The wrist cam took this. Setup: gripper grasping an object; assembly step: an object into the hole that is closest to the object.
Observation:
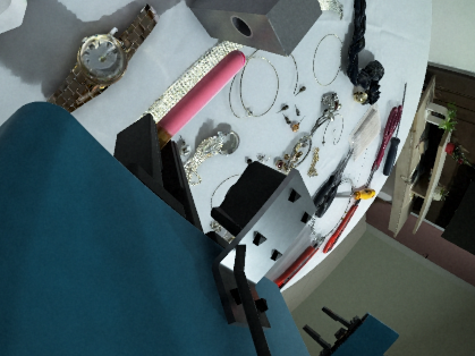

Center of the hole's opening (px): (241, 26)
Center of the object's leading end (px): (242, 53)
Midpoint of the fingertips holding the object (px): (147, 140)
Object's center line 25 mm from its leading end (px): (216, 78)
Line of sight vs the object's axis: 61°
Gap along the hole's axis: 8.0 mm
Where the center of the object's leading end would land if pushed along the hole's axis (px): (249, 45)
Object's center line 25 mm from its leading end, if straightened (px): (217, 81)
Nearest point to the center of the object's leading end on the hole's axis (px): (233, 35)

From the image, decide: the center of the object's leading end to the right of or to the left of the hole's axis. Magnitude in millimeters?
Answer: Right, 11.7 mm

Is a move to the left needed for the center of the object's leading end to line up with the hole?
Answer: Yes

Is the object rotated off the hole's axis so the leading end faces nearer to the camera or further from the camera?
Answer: Further

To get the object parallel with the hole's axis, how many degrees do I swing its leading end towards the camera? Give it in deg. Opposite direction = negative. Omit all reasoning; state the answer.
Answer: 7

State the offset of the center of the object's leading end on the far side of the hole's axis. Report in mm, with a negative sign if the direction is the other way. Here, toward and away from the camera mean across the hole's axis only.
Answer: 12.8

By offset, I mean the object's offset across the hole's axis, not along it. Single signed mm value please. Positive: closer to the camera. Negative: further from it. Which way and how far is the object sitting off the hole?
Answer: -12.8

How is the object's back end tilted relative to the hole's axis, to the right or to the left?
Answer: Left

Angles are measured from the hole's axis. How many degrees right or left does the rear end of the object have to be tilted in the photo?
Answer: 3° right.
